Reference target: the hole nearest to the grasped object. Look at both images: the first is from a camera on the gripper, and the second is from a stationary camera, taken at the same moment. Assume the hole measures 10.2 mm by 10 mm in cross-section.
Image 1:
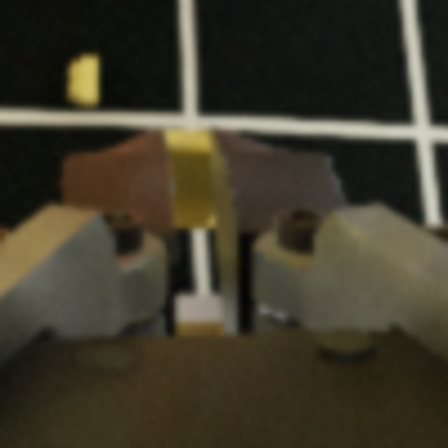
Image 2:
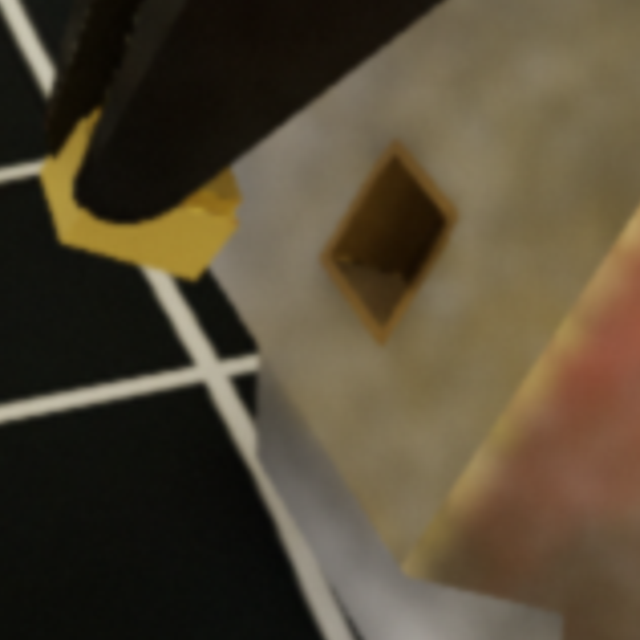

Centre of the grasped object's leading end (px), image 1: x=184, y=221
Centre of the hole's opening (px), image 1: x=193, y=339
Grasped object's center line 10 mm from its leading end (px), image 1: x=187, y=150
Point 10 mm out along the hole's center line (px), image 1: x=195, y=268
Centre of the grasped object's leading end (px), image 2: x=209, y=209
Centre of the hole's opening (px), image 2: x=387, y=239
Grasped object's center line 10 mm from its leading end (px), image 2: x=94, y=175
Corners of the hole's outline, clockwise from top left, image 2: x=392, y=150, x=450, y=221, x=382, y=330, x=328, y=256
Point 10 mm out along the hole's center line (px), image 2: x=278, y=208
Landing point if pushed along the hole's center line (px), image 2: x=389, y=260
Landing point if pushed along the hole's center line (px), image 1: x=181, y=336
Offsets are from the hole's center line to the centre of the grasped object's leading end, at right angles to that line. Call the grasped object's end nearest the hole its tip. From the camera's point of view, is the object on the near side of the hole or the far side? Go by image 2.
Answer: The near side.
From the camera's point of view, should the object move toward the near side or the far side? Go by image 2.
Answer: Toward the far side.
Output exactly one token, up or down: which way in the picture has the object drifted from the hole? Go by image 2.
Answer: down
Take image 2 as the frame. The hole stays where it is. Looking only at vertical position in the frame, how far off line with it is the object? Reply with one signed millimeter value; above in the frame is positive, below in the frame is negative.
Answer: -1.5 mm
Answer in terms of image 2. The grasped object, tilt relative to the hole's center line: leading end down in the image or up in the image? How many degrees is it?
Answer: 0°
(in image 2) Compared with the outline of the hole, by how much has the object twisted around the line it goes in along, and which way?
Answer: Clockwise, 11°.
